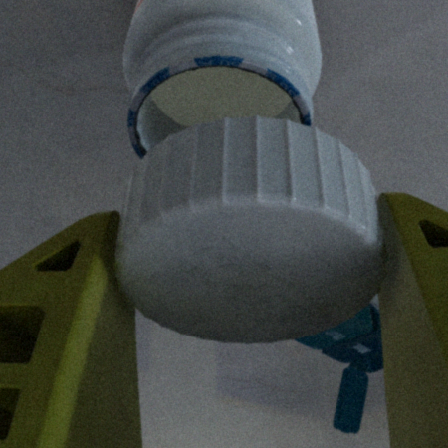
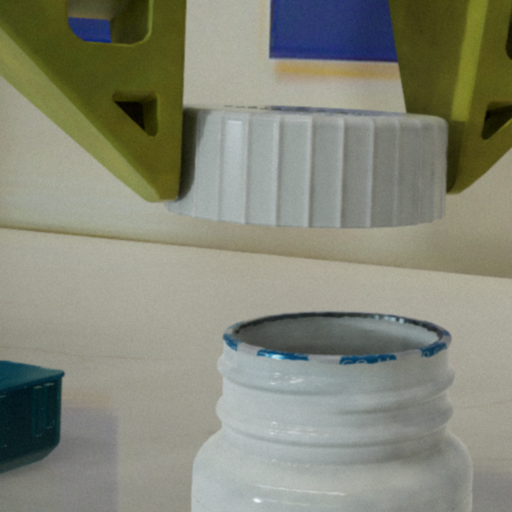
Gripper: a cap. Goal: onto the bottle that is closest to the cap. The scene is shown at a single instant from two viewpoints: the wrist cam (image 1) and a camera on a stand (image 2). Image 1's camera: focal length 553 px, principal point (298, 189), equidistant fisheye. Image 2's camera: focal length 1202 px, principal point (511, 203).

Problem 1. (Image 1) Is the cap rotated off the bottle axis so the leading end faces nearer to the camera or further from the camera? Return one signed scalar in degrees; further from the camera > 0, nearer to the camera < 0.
+1
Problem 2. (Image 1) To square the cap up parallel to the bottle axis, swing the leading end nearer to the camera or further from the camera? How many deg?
nearer, 1°
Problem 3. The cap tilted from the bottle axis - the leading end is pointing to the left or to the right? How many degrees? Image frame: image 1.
right, 1°
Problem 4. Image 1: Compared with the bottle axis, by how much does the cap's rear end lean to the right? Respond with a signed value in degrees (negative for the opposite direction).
-1
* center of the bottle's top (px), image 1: (218, 134)
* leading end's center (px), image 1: (250, 210)
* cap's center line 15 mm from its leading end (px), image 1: (251, 286)
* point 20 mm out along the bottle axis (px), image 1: (216, 217)
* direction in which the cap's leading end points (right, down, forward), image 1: [-0.07, -0.75, 0.66]
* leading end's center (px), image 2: (307, 210)
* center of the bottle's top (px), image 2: (339, 331)
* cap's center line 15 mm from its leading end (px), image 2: (310, 112)
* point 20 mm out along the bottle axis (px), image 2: (342, 204)
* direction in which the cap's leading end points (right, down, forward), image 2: [-0.05, 0.99, 0.10]
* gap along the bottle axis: 19.1 mm
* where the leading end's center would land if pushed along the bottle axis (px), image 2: (304, 334)
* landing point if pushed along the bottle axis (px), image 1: (248, 131)
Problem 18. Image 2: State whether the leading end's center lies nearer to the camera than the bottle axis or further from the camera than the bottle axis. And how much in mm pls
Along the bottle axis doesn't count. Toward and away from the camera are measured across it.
nearer, 2.1 mm
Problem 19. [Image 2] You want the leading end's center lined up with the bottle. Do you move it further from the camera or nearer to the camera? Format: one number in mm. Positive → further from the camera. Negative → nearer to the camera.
+2.1
